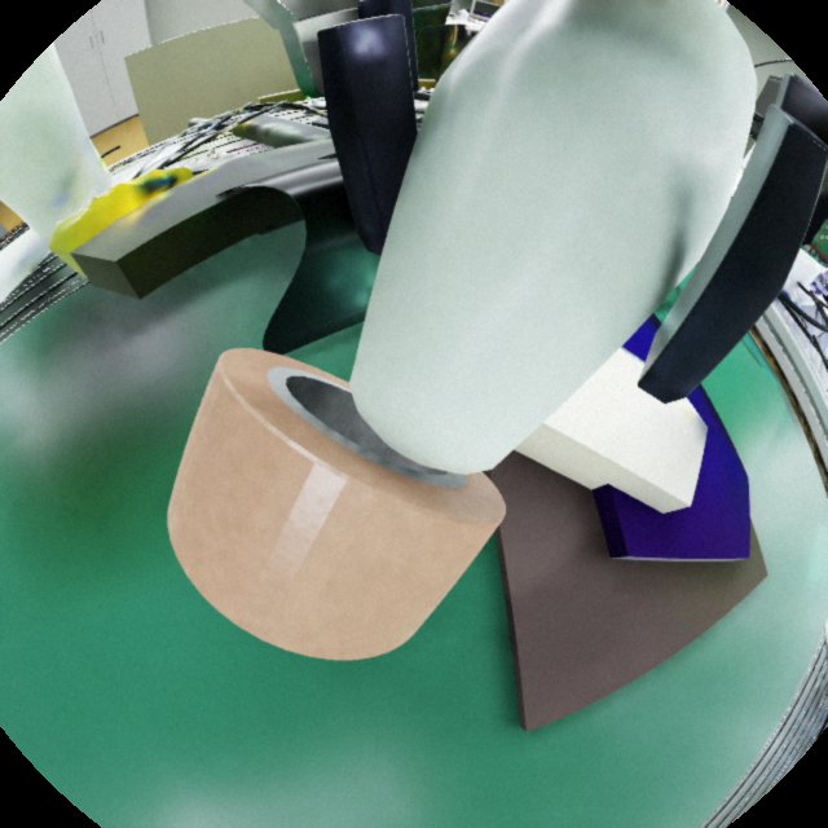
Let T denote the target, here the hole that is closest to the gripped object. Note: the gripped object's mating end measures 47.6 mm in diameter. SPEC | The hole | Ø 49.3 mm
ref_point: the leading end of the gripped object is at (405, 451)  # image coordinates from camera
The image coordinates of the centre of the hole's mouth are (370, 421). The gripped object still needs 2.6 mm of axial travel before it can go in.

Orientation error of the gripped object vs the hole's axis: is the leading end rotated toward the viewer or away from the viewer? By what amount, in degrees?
away, 1°

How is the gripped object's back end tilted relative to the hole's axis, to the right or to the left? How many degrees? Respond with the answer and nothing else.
right, 1°

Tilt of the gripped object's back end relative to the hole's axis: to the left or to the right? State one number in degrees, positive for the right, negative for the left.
1

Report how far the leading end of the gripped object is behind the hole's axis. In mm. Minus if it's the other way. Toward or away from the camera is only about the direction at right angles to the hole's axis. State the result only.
-20.2

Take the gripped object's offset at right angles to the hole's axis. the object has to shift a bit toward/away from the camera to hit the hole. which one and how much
away, 20.2 mm

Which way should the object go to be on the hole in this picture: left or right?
left

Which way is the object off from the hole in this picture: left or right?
right

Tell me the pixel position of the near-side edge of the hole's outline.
(351, 441)

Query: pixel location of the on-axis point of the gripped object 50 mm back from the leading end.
(526, 248)

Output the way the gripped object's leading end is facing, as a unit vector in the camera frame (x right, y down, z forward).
[-0.51, 0.85, 0.15]

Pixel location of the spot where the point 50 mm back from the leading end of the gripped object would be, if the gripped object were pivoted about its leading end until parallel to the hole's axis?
(523, 248)

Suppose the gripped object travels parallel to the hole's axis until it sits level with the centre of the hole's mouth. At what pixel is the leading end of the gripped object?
(398, 461)
